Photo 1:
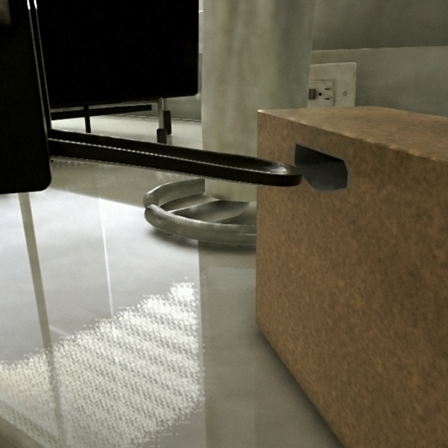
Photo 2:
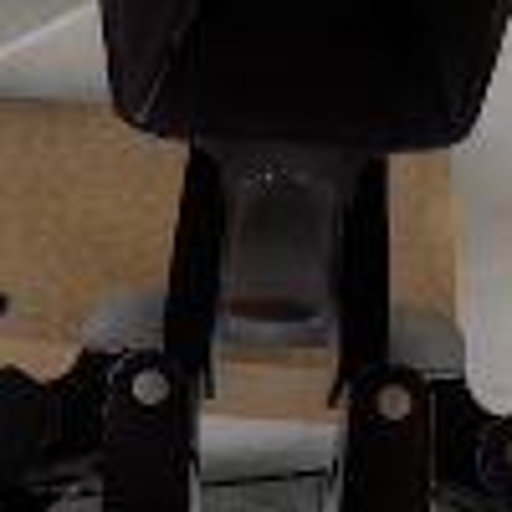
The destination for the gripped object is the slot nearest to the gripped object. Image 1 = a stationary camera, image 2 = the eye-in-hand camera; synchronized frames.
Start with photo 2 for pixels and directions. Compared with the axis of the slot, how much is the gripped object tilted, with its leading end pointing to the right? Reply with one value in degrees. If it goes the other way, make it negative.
0

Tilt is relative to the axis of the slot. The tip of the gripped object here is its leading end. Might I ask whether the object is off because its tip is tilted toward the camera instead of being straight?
No

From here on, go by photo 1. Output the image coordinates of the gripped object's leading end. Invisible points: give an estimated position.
(297, 173)

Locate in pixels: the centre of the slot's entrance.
(318, 170)

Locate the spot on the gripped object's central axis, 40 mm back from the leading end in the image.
(119, 159)

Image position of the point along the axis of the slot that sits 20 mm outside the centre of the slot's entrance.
(235, 176)

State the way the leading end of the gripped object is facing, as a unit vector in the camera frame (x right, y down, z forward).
[0.95, 0.01, 0.30]

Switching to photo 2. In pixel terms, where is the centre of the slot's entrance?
(270, 327)

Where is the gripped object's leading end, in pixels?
(267, 317)

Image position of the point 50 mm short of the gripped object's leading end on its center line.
(272, 235)

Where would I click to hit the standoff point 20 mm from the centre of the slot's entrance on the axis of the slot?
(274, 289)

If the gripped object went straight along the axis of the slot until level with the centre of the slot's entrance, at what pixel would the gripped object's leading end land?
(266, 326)

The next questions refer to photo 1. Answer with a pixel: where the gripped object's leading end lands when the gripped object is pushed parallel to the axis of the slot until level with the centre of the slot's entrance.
(319, 172)
